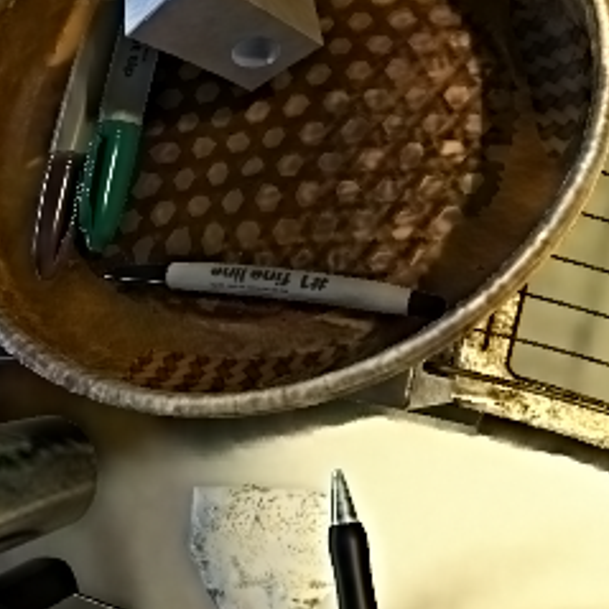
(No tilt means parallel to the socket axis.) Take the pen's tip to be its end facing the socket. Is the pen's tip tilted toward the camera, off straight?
Yes.
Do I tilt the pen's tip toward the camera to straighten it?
No.
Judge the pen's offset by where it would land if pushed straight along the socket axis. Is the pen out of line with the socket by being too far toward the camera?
No
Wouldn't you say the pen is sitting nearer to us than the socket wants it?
No
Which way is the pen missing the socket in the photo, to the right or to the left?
It's missing it to the right.
